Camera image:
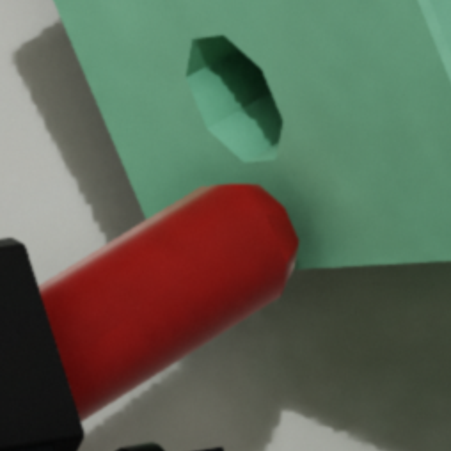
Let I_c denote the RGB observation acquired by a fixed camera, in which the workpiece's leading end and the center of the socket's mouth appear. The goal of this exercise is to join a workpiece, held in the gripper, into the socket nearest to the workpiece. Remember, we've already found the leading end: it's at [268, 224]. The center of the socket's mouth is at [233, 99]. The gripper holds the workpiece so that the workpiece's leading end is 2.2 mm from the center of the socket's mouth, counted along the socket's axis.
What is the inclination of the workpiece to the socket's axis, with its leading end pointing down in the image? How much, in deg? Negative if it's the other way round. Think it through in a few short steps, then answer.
Leading end at [268, 224]
20 mm back along its center line: [80, 340]
If it were straight, that would be at [78, 335]
The difference has a component of 5.5 px down in the image
At about 12.85 px/mm, that's 5.5 / 12.85 = 0.4 mm
Its rear end leans asin(0.4 / 20) = 1° that way, so its leading end points up in the image
So: -1

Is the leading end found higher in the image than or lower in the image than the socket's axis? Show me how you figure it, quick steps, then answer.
Leading end at [268, 224], socket at [233, 99]
Gap along the axis ≈ 2.2 mm
Pushed straight in, it lands at [288, 212]
Its miss has a component of 125.1 px down in the image
Scale that way ≈ 12.57 px/mm
Offset = 125.1 / 12.57 = 10.0 mm
So: lower

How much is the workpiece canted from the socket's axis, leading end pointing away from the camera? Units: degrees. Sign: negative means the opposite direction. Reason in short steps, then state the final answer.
Leading end at [268, 224]
20 mm back along its center line: [80, 340]
If it were straight, that would be at [78, 335]
The difference has a component of 1.4 px away from the camera
At about 6.2 px/mm, that's 1.4 / 6.2 = 0.2 mm
Its rear end leans asin(0.2 / 20) = 1° that way, so its leading end points toward the camera
So: -1

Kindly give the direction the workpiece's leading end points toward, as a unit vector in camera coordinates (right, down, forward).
[0.75, -0.47, 0.46]

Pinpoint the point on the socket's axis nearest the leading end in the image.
[213, 111]
